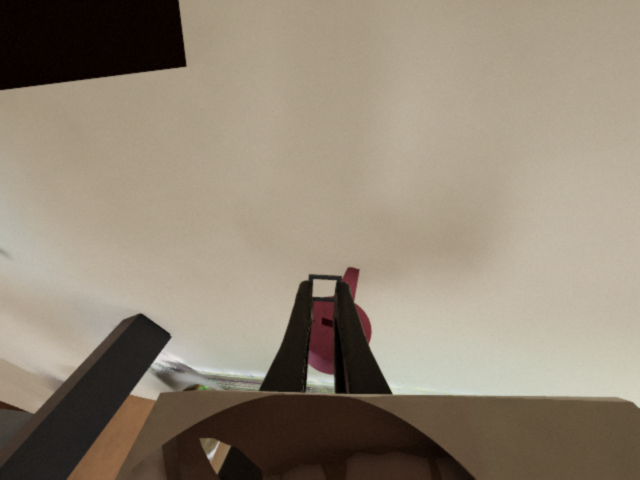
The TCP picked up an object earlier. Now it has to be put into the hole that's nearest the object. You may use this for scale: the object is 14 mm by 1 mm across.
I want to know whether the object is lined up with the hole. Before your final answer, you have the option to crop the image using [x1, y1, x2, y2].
[240, 230, 420, 410]
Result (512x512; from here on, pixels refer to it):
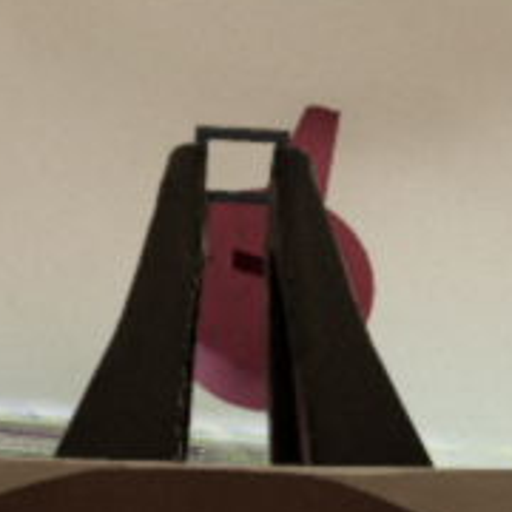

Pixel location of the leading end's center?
(235, 200)

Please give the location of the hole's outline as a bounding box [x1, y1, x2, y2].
[226, 248, 315, 292]

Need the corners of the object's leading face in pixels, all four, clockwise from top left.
(193, 195), (278, 200), (278, 205), (193, 201)

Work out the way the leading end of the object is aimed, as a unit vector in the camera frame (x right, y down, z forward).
[-0.05, 0.70, 0.71]

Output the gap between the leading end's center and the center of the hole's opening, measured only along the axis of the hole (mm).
35.0 mm

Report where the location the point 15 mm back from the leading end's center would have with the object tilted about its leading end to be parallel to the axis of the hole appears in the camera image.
(241, 139)

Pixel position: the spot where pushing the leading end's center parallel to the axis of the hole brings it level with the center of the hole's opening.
(224, 314)

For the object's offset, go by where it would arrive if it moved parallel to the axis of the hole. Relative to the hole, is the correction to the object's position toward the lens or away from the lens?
Away from the lens

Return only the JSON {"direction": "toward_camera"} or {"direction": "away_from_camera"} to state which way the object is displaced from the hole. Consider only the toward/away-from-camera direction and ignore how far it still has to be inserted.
{"direction": "toward_camera"}

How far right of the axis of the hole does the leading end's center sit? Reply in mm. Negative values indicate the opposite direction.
-7.9

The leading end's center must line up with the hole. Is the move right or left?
right

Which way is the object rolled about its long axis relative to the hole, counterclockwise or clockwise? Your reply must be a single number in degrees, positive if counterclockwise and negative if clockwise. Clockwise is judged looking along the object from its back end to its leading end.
17

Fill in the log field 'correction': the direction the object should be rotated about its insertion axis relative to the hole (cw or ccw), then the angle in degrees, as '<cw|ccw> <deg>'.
cw 17

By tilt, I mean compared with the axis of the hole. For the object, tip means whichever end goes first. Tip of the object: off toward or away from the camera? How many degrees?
Away, 6°

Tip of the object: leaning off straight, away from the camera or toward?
Away
